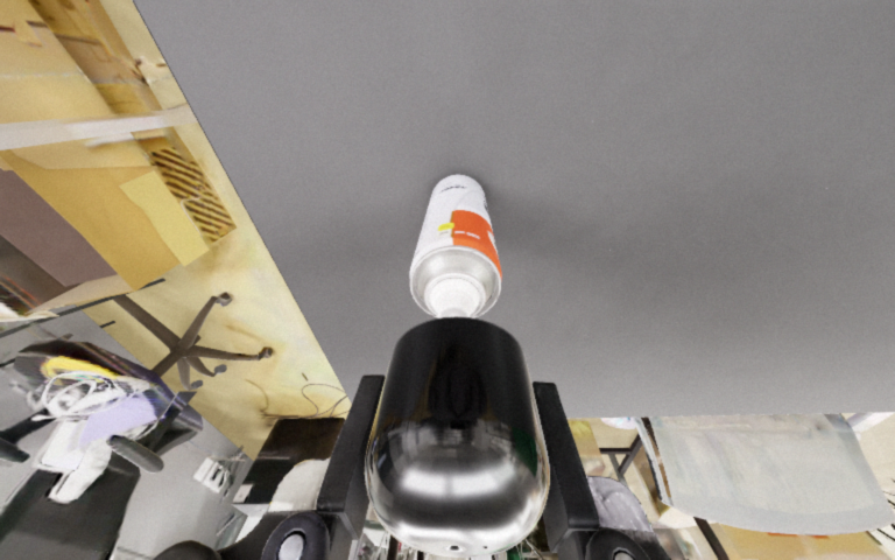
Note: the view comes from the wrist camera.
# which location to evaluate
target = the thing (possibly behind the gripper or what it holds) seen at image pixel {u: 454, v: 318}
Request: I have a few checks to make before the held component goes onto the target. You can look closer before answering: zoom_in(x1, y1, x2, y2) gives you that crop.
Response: zoom_in(310, 220, 590, 500)
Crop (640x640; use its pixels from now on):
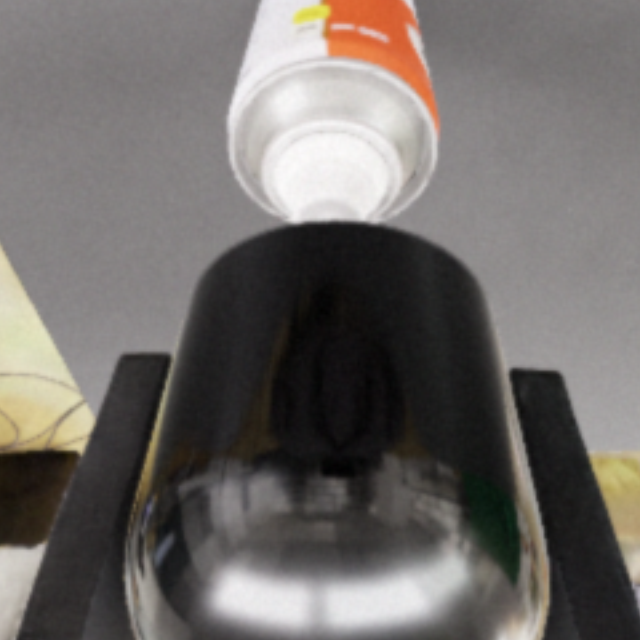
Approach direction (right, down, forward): [0.04, -0.57, 0.82]
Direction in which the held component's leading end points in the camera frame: [0.05, -0.57, 0.82]
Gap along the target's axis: 26.9 mm
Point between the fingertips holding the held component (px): [336, 380]
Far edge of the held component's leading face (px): [335, 417]
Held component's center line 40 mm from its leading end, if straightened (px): [334, 606]

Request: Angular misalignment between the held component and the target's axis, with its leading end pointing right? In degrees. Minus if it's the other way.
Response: 0
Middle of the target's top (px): [329, 223]
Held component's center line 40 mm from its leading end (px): [333, 607]
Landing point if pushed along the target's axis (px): [339, 225]
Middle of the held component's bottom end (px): [338, 331]
